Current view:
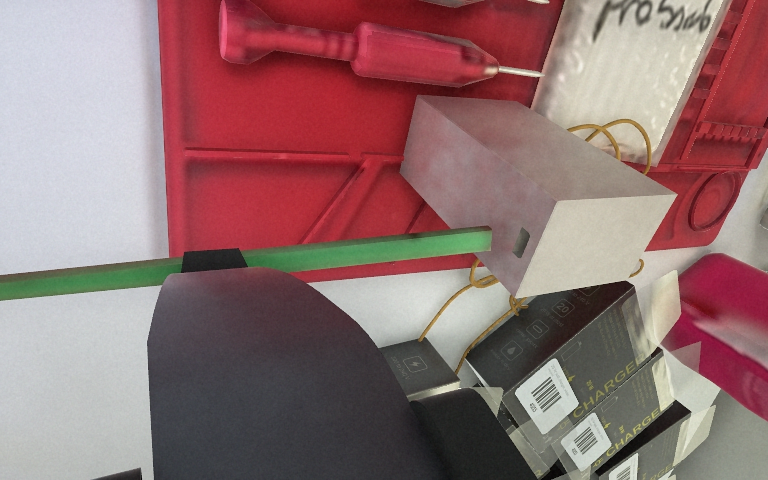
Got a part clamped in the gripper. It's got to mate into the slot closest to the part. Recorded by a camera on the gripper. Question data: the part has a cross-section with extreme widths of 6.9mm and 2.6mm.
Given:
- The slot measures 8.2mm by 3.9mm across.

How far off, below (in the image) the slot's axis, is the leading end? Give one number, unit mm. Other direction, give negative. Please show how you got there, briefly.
Leading end at (491,239), slot at (521,243)
Gap along the axis ≈ 5.3 mm
Pushed straight in, it lands at (507,238)
Its miss has a component of 6.9 px up in the image
Scale that way ≈ 3.67 px/mm
Offset = 6.9 / 3.67 = 1.9 mm
Final answer: -1.9
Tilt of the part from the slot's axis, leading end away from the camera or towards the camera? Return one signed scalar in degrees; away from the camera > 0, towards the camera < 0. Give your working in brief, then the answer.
If it were straight, the part would be seen about 52° from end-on
It's seen about 52° from end-on
Its tail end leans 52 - 52 = 0°
Final answer: 0
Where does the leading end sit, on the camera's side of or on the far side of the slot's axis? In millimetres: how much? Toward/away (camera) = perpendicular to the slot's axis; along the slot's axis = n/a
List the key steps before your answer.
Leading end at (491,239), slot at (521,243)
Gap along the axis ≈ 5.3 mm
Pushed straight in, it lands at (507,238)
Its miss has a component of 13.5 px away from the camera
Scale that way ≈ 2.49 px/mm
Offset = 13.5 / 2.49 = 5.4 mm
Final answer: far side, 5.4 mm
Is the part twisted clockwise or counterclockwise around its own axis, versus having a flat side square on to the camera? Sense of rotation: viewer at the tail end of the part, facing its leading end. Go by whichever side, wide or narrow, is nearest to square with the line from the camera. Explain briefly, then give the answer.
Across its leading end, its midline runs from (488,249) to (494,229)
Square to the camera, that would run from (493,250) to (490,228)
So it's rolled about 33° clockwise
Final answer: clockwise
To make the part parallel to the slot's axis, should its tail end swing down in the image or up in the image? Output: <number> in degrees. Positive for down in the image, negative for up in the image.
0
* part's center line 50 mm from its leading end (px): (316,257)
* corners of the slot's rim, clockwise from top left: (521,226), (531,234), (520,260), (511,251)
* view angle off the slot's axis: 48°
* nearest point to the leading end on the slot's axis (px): (505,245)
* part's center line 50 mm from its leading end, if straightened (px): (316,256)
